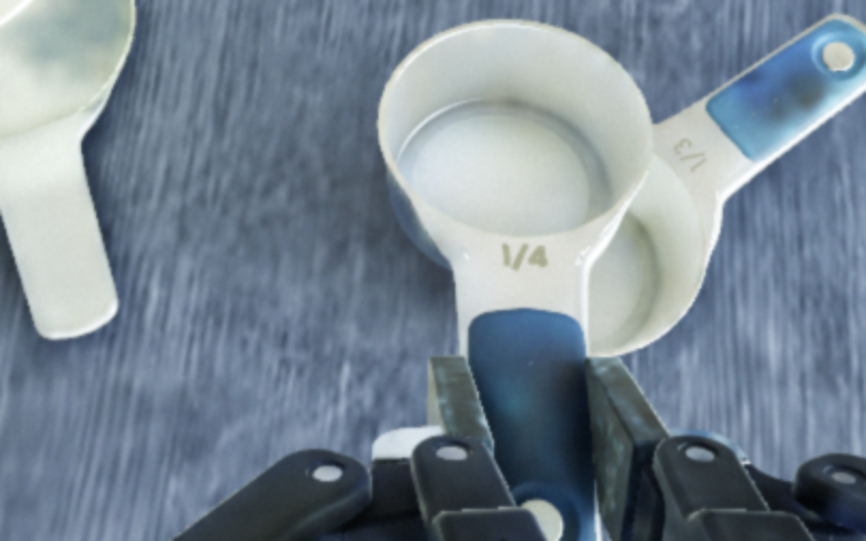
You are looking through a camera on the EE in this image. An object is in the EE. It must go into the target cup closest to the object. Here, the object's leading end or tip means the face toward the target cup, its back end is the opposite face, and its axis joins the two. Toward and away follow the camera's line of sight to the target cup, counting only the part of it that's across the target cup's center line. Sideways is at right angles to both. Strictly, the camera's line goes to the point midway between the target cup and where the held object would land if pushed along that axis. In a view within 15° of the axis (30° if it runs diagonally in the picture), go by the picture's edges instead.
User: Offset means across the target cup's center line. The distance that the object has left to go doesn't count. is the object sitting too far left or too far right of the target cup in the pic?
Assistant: too far left
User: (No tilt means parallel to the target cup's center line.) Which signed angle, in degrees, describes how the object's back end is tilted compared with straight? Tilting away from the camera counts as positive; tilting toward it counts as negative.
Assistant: +10°
